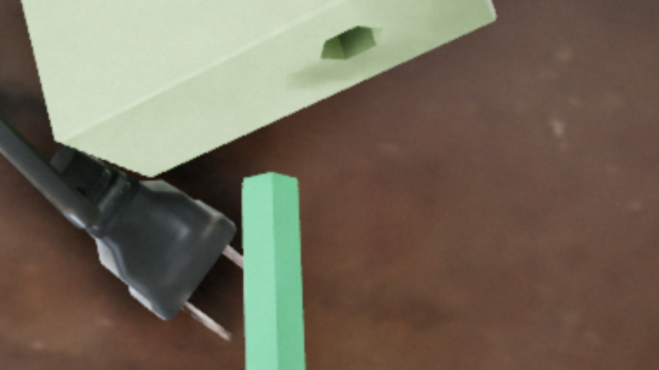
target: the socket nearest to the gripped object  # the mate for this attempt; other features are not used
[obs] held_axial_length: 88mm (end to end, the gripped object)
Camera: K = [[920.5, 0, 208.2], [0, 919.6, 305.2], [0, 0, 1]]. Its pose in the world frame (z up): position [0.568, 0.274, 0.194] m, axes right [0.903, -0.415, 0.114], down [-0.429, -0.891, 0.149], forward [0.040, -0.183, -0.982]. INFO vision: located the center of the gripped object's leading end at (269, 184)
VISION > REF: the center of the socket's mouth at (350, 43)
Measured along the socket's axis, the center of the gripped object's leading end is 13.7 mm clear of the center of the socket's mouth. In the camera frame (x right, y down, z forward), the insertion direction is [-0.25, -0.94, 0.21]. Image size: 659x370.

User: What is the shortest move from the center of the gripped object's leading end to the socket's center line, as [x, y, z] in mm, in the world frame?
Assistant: [14.2, -0.6, 5.6]
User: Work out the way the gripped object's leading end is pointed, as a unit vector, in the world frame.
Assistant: [0.41, 0.80, -0.43]
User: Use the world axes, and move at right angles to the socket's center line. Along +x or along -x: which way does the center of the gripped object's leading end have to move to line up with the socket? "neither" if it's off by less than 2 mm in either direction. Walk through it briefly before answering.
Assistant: Move right ≈ 15.1 mm, along [0.97, -0.10, 0.23]
Move farther from the camera ≈ -2.4 mm, along [0.16, -0.41, -0.90]
x: 15.1 × 0.97 + -2.4 × 0.16 = 14.3 mm
Final answer: +x
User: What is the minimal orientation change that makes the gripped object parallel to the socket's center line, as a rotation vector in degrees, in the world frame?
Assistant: [5, 4, 13]
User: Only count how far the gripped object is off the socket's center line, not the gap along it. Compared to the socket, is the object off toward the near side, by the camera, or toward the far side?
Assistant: Toward the far side, 2.4 mm.
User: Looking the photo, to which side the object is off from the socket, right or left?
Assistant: Left
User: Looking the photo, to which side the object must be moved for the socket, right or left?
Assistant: Right
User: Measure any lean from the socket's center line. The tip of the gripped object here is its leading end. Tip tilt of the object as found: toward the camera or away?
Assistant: As found, the tip is tilted 8° away from the camera.
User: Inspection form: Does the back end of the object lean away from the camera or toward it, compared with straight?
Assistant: The back end leans 8° toward the camera.
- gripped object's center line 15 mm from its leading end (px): (272, 294)
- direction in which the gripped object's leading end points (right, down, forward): [-0.01, -0.96, 0.30]
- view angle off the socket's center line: 65°
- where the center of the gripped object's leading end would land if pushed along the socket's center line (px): (241, 89)
